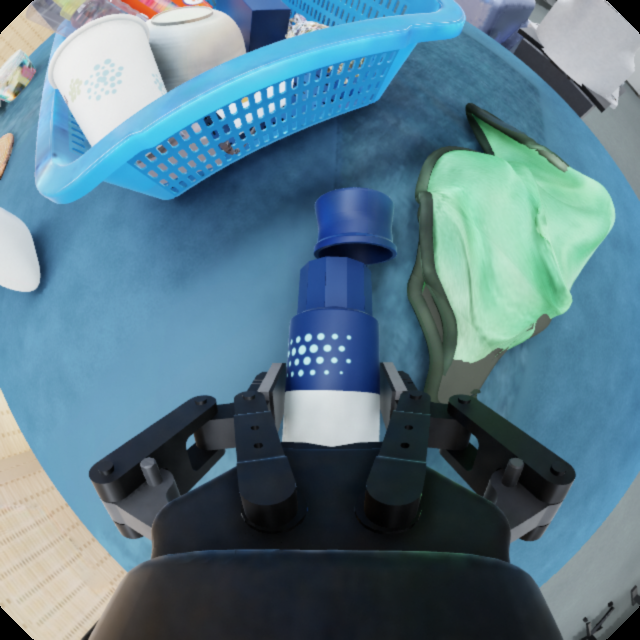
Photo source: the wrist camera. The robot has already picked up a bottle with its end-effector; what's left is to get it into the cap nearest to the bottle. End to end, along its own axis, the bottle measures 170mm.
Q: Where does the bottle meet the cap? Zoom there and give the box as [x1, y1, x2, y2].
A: [140, 210, 470, 540]
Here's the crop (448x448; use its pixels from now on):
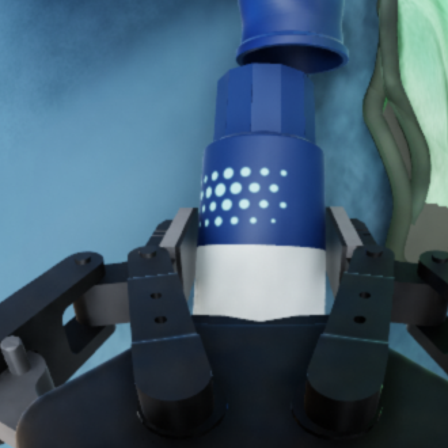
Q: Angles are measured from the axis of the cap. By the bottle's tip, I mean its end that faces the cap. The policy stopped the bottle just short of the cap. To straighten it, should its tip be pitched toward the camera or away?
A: Its tip should be pitched toward the camera.
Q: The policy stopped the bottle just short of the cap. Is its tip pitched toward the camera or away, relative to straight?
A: Its tip is pitched away from the camera.
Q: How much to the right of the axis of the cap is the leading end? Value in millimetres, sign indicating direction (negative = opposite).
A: -11.5
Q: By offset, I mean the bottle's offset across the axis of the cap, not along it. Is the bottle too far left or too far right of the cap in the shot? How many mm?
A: Left, 11.5 mm
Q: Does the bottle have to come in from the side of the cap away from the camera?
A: Yes
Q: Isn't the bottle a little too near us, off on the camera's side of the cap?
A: No
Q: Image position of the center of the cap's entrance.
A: (292, 61)
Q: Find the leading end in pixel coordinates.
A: (265, 87)
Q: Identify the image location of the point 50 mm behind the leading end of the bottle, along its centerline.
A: (262, 202)
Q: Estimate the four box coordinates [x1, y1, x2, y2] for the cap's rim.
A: [241, 45, 343, 74]
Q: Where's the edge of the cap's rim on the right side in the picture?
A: (343, 62)
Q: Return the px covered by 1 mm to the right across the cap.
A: 2.4
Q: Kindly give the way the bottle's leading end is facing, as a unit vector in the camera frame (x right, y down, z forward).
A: [0.04, -0.94, 0.33]
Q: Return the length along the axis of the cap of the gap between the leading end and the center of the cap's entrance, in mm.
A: 10.1 mm
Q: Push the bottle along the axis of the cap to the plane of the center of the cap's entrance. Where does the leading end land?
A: (265, 64)
